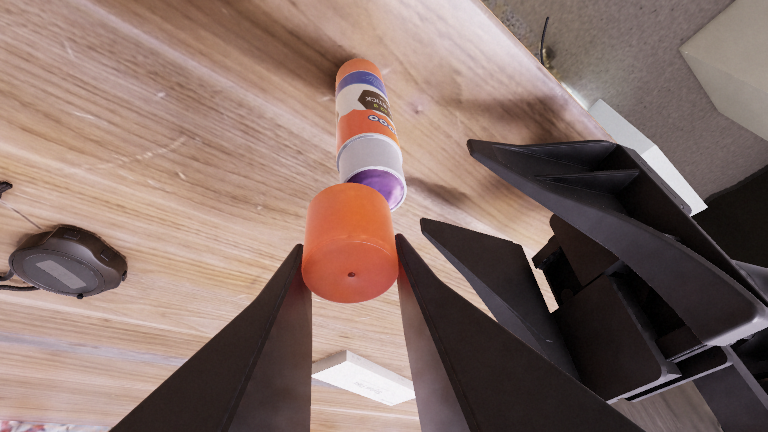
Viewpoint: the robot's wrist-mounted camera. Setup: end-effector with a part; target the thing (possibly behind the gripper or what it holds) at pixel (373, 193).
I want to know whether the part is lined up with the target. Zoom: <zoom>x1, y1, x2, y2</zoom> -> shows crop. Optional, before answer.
<zoom>230, 90, 460, 320</zoom>
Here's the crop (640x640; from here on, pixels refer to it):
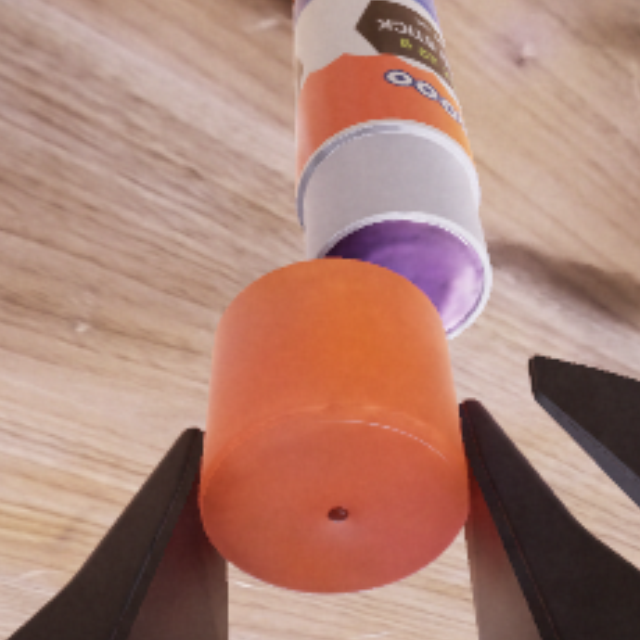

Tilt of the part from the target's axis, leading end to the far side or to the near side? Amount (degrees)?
6° to the far side

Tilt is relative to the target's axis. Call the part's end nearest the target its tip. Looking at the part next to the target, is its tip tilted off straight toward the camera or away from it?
Its tip is tilted off away from the camera.

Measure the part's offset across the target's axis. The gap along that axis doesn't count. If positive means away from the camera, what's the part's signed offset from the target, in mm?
-4 mm

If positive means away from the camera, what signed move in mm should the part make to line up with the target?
+4 mm

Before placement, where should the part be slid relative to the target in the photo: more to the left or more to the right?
It should be slid more to the right.

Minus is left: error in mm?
-9 mm
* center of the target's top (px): (399, 288)
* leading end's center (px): (331, 355)
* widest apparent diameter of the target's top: 187 px
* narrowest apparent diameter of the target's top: 141 px
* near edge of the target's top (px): (395, 212)
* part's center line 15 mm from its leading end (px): (335, 445)

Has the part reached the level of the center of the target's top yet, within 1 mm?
no
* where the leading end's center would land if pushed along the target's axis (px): (327, 270)
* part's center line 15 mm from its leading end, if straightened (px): (336, 455)
